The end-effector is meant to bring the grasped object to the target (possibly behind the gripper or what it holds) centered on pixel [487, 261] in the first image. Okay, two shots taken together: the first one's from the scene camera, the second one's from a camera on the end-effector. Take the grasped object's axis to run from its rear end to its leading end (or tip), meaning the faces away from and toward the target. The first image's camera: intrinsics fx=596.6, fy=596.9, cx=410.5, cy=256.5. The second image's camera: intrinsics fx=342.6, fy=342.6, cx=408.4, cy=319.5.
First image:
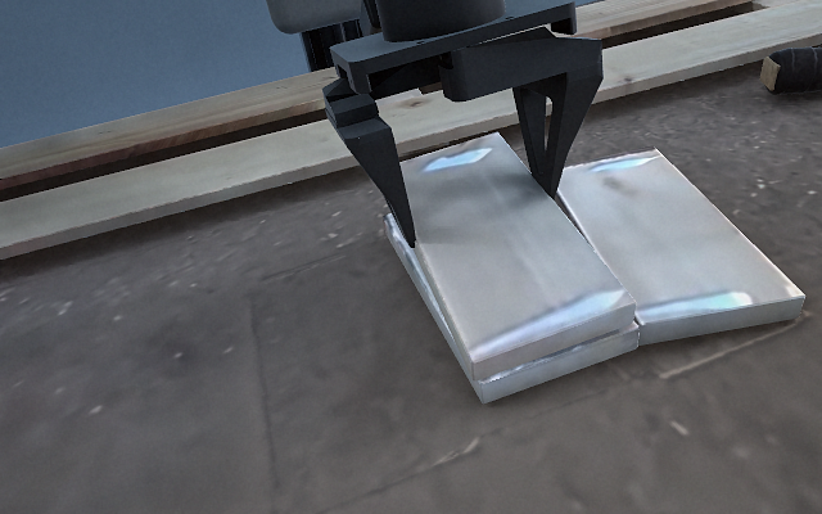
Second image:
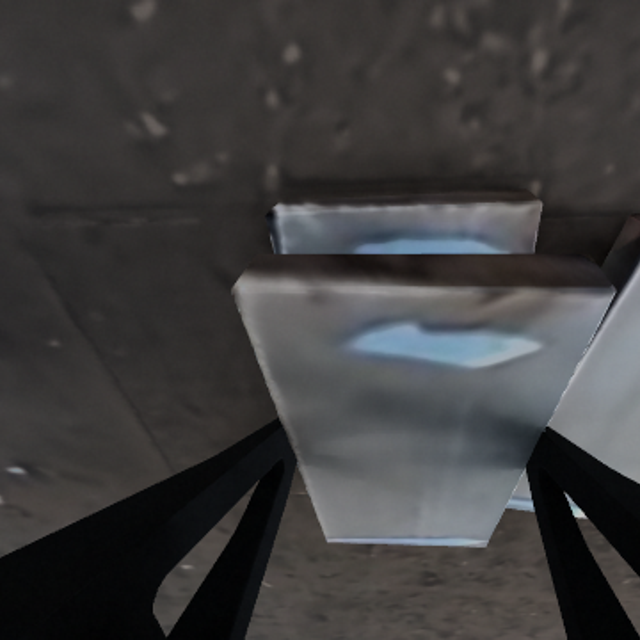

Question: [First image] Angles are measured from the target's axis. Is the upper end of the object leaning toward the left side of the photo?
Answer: No

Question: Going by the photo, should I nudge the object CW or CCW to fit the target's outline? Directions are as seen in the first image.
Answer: Nudge it 3° CCW.

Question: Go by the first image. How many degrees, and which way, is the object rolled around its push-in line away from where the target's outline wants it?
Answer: 3° clockwise.

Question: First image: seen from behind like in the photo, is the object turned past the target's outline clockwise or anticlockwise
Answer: clockwise

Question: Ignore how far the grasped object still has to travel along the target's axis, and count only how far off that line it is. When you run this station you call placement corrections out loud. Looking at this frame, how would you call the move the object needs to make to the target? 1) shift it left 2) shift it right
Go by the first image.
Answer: 1

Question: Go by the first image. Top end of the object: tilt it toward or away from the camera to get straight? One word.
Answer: away

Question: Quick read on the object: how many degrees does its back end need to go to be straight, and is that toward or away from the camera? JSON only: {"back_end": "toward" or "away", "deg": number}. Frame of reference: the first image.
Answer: {"back_end": "away", "deg": 7}
